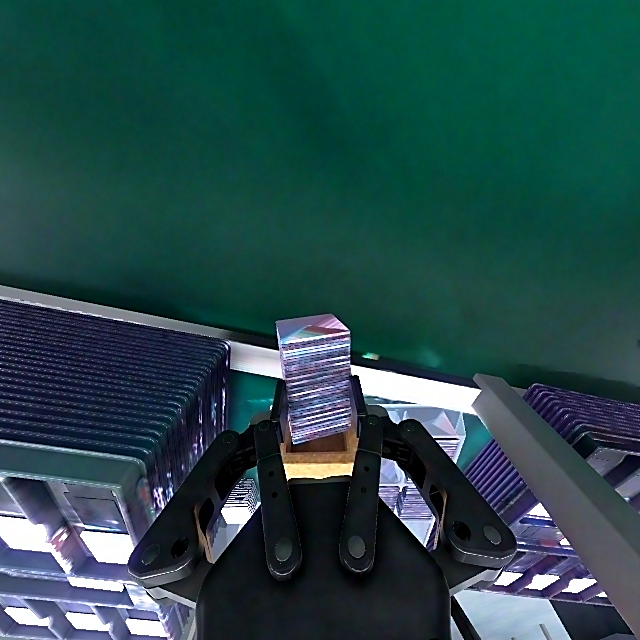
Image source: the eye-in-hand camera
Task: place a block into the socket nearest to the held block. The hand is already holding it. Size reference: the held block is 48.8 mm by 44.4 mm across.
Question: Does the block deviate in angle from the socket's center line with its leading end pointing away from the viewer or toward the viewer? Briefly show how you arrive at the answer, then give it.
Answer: If it were straight, the block would be seen about 41° from end-on
It's seen about 48° from end-on
Its tail end leans 48 - 41 = 7° away from the viewer, so its leading end points toward the viewer
=> Toward

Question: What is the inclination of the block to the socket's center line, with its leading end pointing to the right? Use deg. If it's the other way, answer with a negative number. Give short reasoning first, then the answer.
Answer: Leading end at [316, 417]
50 mm back along its center line: [313, 369]
If it were straight, that would be at [314, 373]
The difference has a component of 0.6 px to the left
At about 1.24 px/mm, that's 0.6 / 1.24 = 0.5 mm
Its tail end leans asin(0.5 / 50) = 1° that way, so its leading end points to the right
=> 1

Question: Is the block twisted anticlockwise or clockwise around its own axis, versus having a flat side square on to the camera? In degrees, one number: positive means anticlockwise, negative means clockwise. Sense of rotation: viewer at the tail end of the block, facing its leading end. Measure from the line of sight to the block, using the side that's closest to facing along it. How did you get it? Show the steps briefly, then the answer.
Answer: Across its leading end, its midline runs from [289, 424] to [342, 411]
Square to the camera, that would run from [289, 420] to [343, 415]
So it's rolled about 11° anticlockwise
=> 11

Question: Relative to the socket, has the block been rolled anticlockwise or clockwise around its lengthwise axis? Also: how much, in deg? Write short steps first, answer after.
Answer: Across its leading end, its midline runs from [289, 424] to [342, 411]
Matched to the socket, that would run from [289, 418] to [343, 416]
So it's rolled about 15° anticlockwise
=> Anticlockwise, 15°

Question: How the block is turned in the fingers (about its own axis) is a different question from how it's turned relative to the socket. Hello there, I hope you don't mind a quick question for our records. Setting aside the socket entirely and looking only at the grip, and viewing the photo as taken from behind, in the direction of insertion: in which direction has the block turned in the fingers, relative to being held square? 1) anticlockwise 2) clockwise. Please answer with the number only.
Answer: 1

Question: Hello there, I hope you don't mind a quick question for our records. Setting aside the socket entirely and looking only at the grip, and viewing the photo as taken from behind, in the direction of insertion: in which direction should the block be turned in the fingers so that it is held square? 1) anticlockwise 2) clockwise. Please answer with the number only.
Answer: 2

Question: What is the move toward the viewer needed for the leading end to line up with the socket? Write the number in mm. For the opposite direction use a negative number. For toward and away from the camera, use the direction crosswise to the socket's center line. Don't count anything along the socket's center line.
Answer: 4.6

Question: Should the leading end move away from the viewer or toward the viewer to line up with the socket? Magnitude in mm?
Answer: Toward, 4.6 mm
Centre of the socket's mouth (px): [316, 427]
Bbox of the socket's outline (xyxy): [285, 407, 347, 452]
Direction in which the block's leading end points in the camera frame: [0.05, 0.94, 0.33]
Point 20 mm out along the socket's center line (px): [315, 411]
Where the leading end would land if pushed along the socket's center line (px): [316, 423]
